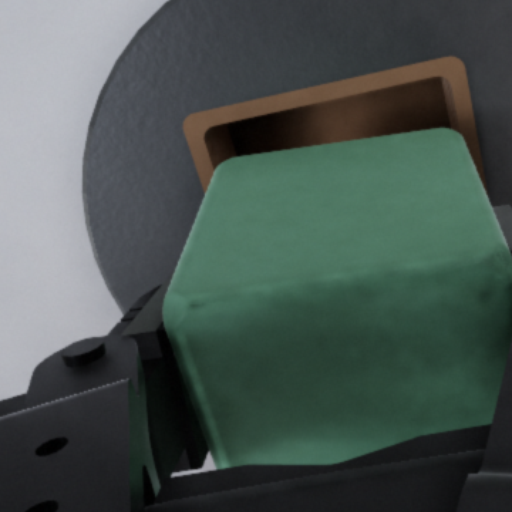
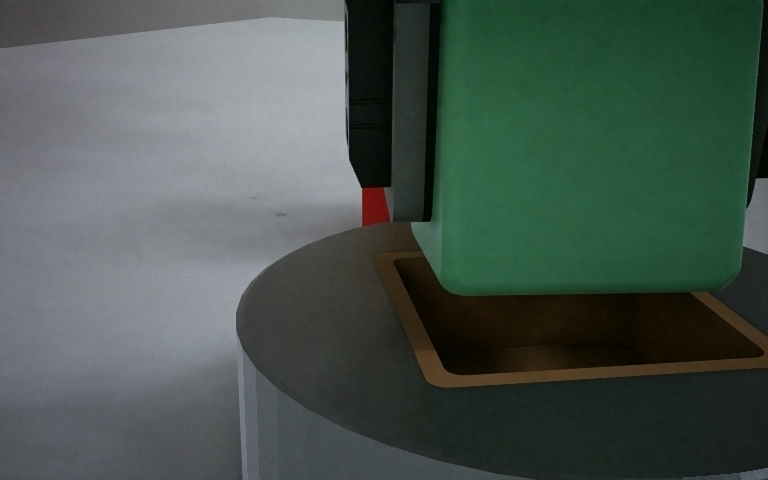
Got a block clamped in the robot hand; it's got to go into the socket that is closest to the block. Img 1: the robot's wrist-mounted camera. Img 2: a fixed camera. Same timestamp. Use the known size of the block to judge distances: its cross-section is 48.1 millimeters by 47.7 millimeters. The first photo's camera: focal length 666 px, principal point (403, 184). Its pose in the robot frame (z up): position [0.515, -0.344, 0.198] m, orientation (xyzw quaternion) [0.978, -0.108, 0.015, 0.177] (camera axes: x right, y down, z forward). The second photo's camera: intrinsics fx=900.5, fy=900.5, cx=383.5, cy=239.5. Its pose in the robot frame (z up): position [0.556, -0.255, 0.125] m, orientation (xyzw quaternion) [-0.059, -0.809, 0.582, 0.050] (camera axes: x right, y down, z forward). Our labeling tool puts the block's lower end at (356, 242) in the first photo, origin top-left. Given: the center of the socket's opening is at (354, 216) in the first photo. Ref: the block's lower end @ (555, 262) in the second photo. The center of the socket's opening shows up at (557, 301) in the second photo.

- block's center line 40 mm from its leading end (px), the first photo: (361, 377)
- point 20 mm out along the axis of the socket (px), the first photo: (354, 257)
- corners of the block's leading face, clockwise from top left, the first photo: (216, 156), (458, 121), (475, 315), (268, 346)
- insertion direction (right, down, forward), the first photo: [-0.07, -0.34, 0.94]
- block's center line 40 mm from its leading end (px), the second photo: (564, 35)
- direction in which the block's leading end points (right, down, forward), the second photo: [0.00, 0.98, 0.20]
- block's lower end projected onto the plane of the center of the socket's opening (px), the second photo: (552, 294)
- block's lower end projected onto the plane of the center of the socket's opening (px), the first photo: (356, 230)

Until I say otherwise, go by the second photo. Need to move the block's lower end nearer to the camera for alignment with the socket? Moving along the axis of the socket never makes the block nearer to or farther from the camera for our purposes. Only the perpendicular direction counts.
yes

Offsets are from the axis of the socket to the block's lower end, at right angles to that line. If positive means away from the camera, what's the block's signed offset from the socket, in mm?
+3.2 mm

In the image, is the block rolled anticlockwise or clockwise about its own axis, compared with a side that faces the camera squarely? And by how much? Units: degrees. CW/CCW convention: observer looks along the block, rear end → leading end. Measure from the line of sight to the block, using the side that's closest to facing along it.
anticlockwise, 15 deg

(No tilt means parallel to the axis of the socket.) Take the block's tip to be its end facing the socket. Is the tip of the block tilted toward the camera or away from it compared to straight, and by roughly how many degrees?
Toward the camera, 7°

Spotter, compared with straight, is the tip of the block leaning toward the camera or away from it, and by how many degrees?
Toward the camera, 7°

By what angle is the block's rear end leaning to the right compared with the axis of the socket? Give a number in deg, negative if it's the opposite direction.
-2

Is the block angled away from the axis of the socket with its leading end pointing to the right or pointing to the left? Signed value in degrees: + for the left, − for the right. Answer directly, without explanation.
-2

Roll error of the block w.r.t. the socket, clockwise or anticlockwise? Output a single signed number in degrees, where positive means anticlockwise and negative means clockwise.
-5

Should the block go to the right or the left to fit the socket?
It should go to the right.

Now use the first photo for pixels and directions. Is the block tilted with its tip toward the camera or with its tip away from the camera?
It's tilted 7° with its tip toward the camera.
